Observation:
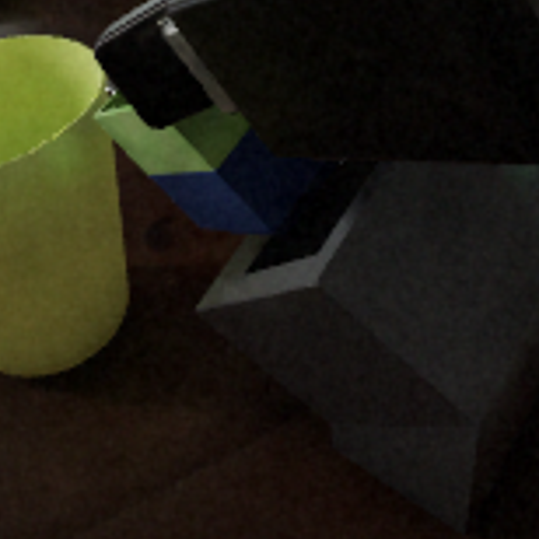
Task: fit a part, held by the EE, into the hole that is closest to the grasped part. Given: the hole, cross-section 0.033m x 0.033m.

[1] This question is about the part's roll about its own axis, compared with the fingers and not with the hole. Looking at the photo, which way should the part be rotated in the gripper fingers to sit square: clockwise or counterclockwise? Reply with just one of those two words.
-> counterclockwise
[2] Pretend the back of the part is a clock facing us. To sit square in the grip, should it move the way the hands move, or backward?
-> It should move backward, 19°.
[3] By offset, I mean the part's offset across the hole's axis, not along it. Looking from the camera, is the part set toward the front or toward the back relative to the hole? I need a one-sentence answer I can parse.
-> It is set toward the back.
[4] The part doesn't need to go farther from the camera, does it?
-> No, it doesn't.
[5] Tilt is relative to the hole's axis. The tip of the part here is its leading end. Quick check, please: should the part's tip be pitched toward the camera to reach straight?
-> Yes
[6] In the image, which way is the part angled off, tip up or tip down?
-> Tip down
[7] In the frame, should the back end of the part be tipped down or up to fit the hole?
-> down
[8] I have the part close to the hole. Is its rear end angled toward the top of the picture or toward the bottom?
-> Top
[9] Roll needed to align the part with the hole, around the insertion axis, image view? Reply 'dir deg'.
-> ccw 5
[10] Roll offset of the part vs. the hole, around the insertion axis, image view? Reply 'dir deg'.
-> cw 5
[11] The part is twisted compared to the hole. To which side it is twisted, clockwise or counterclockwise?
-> Clockwise
